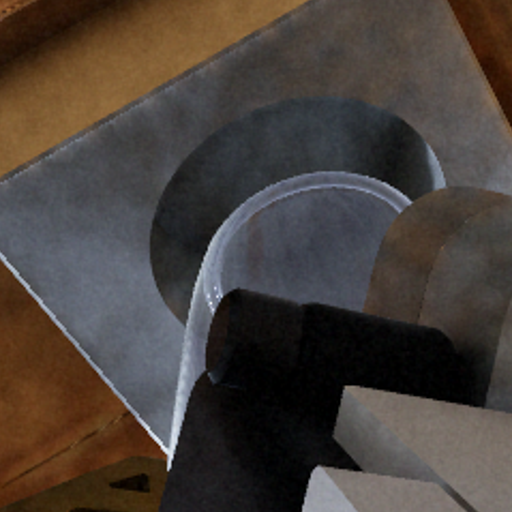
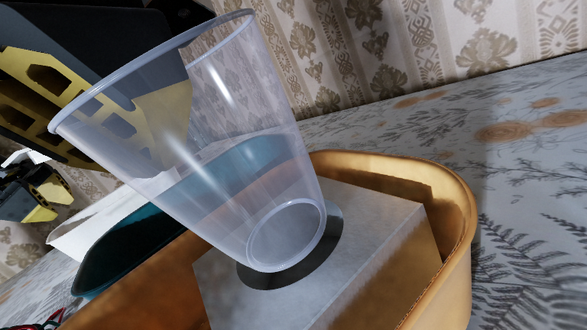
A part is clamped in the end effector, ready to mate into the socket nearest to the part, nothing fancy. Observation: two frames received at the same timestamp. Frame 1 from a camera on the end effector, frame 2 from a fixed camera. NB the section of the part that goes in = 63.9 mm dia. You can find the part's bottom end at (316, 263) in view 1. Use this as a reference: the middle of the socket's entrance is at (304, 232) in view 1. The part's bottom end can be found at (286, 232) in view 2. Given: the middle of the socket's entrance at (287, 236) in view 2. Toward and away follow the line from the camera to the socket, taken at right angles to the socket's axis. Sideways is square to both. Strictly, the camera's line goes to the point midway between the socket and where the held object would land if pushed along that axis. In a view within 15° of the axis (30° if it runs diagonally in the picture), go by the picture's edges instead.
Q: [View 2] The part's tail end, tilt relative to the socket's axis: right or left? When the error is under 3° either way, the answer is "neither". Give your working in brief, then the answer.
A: Leading end at (286, 232)
50 mm back along its center line: (232, 161)
If it were straight, that would be at (238, 156)
The difference has a component of 7.4 px left
At about 2.18 px/mm, that's 7.4 / 2.18 = 3.4 mm
Its tail end leans asin(3.4 / 50) = 4° that way, so its leading end points right
Answer: Left

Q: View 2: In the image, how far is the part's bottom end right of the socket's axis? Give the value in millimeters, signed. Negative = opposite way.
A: +0.3

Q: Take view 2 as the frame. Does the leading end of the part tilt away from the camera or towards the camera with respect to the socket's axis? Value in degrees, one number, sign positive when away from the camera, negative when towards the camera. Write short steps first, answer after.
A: Leading end at (286, 232)
50 mm back along its center line: (232, 161)
If it were straight, that would be at (238, 156)
The difference has a component of 1.2 px towards the camera
At about 0.51 px/mm, that's 1.2 / 0.51 = 2.4 mm
Its tail end leans asin(2.4 / 50) = 3° that way, so its leading end points away from the camera
Answer: +3

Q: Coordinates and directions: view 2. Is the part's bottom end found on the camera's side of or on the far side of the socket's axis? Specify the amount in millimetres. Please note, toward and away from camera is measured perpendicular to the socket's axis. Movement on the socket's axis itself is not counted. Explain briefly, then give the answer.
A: View 2: leading end at (286, 232), socket at (287, 236)
View 1: leading end at (316, 263), socket at (304, 232)
Let g be the gap along the axis, d the offset away from view 2's camera, and s the offset to the right in view 2
s ≈ 0.3 mm
In view 2 it looks 2.1 mm out along the axis: 0.82 g + 0.57 d = 2.1
In view 1 it looks 7.1 mm out along the axis: 0.6 g - 0.8 d + 0.02 s = 7.1
Solving: g = 5.7 mm, d = -4.6 mm
Answer: Camera's side, 4.6 mm
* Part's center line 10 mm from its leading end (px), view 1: (325, 295)
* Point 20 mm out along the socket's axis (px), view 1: (325, 289)
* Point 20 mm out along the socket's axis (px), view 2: (271, 209)
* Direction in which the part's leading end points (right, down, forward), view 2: [0.48, 0.77, 0.42]
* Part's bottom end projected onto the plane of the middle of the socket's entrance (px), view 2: (290, 239)
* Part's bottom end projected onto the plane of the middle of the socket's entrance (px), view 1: (311, 248)

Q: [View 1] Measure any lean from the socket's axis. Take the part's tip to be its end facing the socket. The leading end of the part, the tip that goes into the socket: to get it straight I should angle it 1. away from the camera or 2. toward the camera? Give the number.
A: 1

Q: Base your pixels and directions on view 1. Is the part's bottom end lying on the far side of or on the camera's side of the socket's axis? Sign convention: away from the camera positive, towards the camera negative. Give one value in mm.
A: +4.6

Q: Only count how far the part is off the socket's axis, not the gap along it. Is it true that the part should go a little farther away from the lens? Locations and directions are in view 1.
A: No
